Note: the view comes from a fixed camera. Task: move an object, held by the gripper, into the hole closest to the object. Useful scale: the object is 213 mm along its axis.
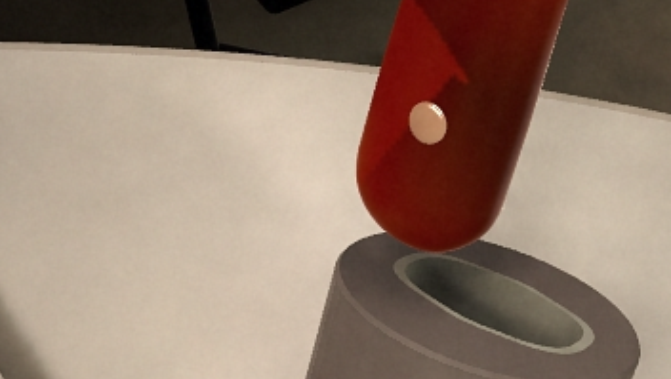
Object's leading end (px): x=411, y=243
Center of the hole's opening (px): x=495, y=301
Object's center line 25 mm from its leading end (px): x=471, y=42
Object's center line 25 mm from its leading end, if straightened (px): x=469, y=41
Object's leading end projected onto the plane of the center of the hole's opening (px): x=402, y=275
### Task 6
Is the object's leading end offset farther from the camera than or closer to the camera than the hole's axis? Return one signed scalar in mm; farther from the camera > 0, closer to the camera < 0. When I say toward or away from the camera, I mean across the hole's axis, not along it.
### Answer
-0.7
